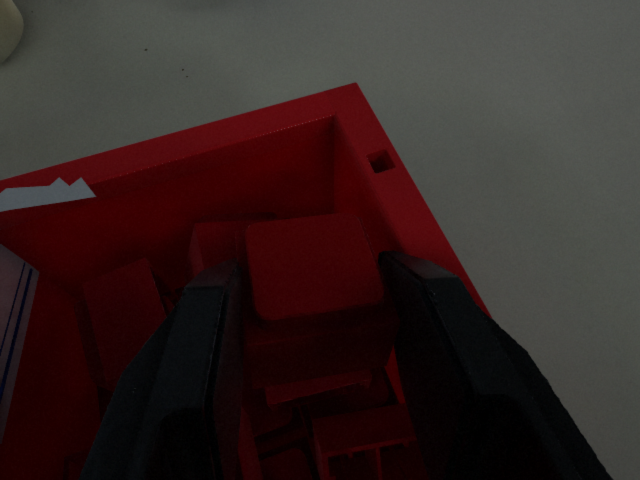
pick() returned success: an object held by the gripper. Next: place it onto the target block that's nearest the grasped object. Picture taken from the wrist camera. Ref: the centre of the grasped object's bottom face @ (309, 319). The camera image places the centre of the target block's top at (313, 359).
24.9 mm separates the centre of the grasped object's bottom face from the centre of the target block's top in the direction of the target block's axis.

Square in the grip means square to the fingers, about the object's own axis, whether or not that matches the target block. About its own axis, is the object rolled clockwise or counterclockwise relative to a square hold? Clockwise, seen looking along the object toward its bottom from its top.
Counterclockwise
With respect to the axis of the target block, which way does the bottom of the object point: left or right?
Left
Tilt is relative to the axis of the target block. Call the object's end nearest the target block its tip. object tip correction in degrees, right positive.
4
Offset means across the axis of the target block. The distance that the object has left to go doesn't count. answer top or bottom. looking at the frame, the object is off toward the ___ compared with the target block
top
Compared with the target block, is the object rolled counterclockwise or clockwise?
Clockwise
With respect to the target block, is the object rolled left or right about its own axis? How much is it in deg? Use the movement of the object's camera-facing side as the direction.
2° left
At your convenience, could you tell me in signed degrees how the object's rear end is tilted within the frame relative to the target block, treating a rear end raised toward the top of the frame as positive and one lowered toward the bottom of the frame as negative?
+14°
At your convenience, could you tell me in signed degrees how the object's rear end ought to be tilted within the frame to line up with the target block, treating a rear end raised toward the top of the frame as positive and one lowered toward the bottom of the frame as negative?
-14°
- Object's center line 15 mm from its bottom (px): (310, 283)
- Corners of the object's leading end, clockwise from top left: (242, 279), (354, 264), (387, 366), (253, 389)
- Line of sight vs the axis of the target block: 14°
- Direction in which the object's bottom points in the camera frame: [-0.04, 0.68, 0.73]
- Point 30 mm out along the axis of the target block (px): (307, 327)
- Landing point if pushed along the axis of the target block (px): (313, 346)
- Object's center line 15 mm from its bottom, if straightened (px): (306, 297)
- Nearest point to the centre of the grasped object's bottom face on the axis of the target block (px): (308, 334)
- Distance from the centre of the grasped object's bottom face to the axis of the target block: 3.7 mm
